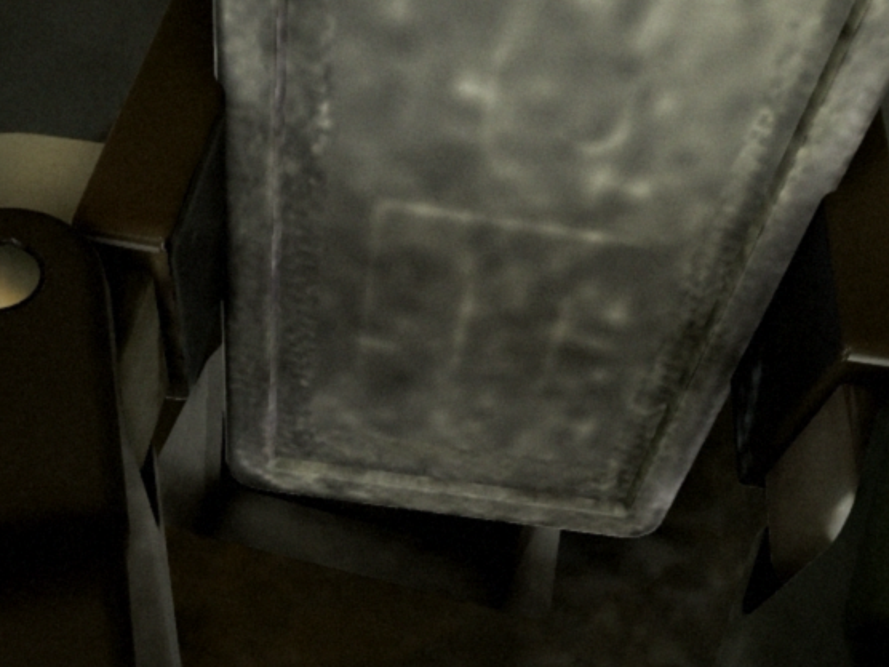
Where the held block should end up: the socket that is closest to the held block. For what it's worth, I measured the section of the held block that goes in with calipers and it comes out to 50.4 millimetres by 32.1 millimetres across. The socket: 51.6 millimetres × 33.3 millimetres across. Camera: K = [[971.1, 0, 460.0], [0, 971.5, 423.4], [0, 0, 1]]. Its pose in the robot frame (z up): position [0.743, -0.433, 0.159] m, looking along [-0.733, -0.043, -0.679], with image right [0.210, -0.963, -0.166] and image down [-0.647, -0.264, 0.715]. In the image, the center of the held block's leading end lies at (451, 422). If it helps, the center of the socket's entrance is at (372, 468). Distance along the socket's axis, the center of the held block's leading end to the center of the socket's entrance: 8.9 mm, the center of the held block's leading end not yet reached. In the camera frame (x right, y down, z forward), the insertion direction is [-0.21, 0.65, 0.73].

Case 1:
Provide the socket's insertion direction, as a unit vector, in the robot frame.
[-1.00, 0.00, 0.00]

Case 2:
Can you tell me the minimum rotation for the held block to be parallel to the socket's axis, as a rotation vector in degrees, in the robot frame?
[0, 0, -3]

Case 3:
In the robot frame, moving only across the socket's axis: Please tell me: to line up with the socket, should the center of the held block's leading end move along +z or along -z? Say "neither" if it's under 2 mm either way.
+z

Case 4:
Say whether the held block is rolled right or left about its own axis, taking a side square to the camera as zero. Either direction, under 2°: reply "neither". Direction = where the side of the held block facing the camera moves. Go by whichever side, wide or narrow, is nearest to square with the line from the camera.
Right

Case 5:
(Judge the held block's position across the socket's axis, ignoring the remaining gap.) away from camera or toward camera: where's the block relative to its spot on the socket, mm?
away from camera, 3 mm

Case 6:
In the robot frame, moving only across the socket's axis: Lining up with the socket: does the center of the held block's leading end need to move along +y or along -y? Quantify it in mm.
+y, 8 mm

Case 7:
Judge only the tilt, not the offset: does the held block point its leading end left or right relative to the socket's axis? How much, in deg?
Right, 3°

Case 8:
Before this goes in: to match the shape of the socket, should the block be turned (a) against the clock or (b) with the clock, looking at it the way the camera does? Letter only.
b

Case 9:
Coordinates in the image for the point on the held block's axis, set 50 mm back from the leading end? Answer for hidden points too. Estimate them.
(535, 46)

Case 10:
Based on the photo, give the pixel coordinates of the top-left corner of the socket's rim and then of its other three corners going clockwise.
(222, 331), (572, 428), (548, 627), (128, 515)

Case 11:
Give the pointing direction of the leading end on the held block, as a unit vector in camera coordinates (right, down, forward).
[-0.16, 0.66, 0.73]

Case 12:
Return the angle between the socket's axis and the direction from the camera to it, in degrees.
39°

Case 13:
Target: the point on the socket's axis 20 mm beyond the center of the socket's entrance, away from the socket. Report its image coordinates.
(397, 361)

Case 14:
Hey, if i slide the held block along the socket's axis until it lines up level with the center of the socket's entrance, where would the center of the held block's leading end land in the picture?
(438, 465)

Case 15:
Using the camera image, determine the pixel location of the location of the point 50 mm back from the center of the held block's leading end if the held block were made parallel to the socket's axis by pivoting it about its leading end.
(566, 56)
